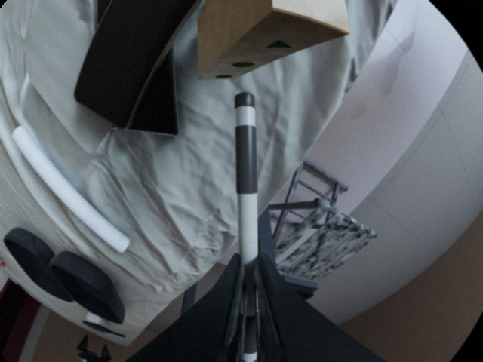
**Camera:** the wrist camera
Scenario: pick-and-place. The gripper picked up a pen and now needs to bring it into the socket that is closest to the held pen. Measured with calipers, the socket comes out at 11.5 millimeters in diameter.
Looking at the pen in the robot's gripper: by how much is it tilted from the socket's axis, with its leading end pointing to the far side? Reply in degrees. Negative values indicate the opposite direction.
+19
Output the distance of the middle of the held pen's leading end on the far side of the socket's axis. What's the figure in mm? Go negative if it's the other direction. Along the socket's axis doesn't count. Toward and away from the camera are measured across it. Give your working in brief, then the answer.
Leading end at (244, 95), socket at (243, 64)
Gap along the axis ≈ 15.5 mm
Pushed straight in, it lands at (243, 65)
Its miss has a component of 0.3 px to the far side
Scale that way ≈ 0.46 px/mm
Offset = 0.3 / 0.46 = 0.7 mm
So: +0.7
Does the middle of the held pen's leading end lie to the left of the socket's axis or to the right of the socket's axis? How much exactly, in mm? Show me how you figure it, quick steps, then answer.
Leading end at (244, 95), socket at (243, 64)
Gap along the axis ≈ 15.5 mm
Pushed straight in, it lands at (243, 65)
Its miss has a component of 0.2 px right
Scale that way ≈ 2.08 px/mm
Offset = 0.2 / 2.08 = 0.1 mm
So: 0.1 mm right
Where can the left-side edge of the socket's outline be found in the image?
(231, 65)
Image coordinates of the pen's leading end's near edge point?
(244, 91)
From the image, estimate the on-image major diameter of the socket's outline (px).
23
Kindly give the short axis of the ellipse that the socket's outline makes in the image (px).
5
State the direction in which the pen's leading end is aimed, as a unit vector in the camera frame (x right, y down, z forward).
[-0.02, -1.00, -0.01]
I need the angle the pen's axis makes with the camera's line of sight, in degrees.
67
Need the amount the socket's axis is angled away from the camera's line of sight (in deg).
77
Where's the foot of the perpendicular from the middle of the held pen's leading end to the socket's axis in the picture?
(244, 95)
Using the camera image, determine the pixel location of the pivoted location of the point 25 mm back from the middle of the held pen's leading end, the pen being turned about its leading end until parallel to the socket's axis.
(246, 145)
